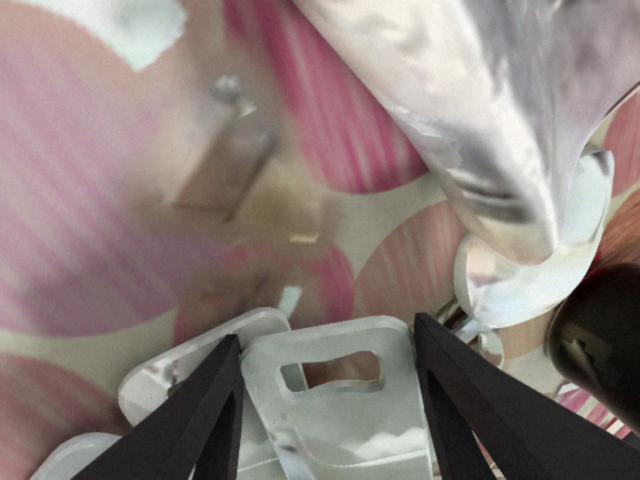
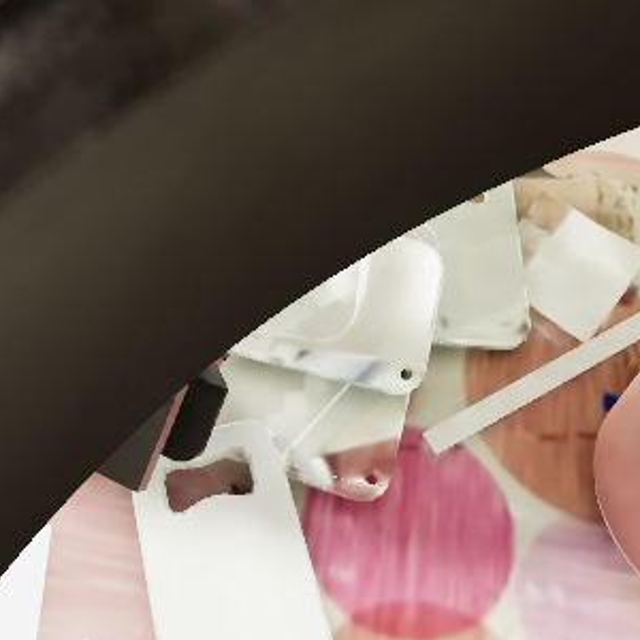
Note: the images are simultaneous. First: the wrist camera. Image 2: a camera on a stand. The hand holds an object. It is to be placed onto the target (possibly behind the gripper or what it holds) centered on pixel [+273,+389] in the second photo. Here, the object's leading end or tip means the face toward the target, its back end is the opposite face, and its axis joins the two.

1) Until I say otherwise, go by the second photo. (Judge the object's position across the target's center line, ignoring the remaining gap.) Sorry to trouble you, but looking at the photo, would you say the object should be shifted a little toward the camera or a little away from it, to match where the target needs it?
toward

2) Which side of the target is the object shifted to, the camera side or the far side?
The far side, 27.9 mm.

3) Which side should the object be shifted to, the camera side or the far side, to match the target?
The camera side, 27.9 mm.

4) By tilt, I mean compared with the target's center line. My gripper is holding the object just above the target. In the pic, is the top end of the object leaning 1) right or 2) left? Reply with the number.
2

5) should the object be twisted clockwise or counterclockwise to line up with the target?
clockwise

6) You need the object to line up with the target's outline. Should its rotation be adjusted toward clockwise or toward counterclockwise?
It should be adjusted toward clockwise.

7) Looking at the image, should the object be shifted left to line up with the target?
Yes

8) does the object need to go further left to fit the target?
yes

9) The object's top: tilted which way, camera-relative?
Toward the camera.

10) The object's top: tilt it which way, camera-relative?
Away from the camera.
